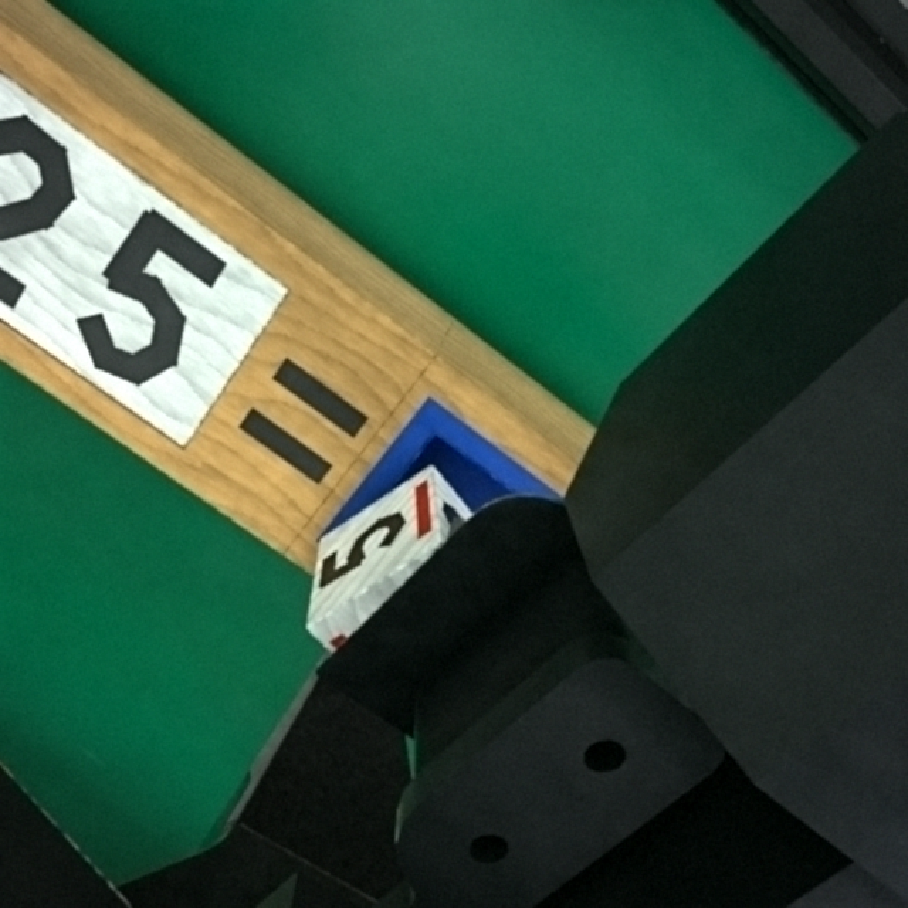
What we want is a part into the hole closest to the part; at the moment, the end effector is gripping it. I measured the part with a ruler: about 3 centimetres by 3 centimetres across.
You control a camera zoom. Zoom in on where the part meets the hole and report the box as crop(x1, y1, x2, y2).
crop(230, 300, 700, 770)
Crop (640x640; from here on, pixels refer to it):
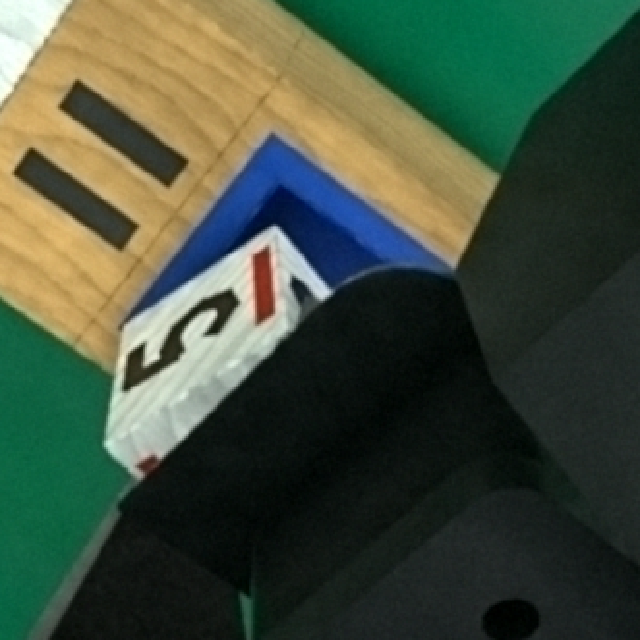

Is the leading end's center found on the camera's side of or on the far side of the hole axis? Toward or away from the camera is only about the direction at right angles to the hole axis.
far side

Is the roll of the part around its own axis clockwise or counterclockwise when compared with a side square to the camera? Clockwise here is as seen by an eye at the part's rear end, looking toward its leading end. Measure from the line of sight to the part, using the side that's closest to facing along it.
counterclockwise
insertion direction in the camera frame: [0.08, -0.33, 0.94]
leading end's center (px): [254, 339]

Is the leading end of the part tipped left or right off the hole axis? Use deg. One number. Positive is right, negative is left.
-10

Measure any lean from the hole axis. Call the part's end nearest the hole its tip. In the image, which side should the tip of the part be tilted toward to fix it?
Right
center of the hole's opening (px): [299, 311]

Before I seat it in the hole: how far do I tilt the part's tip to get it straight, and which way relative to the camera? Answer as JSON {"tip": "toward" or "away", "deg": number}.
{"tip": "away", "deg": 4}

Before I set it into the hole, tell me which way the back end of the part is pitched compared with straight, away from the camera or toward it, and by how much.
Away from the camera by 4°
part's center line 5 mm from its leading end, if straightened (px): [250, 354]
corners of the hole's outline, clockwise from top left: [278, 181], [437, 298], [317, 431], [164, 324]
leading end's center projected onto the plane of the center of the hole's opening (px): [259, 324]

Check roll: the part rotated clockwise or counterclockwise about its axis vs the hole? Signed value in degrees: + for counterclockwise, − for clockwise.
-18

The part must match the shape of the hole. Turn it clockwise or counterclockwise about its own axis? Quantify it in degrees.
18° counterclockwise
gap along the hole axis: 6 mm
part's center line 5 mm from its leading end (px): [255, 357]

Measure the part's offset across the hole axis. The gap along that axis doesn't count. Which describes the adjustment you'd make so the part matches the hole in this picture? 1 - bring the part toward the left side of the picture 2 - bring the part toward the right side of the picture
2

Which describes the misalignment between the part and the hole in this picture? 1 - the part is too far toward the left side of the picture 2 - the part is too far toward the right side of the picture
1
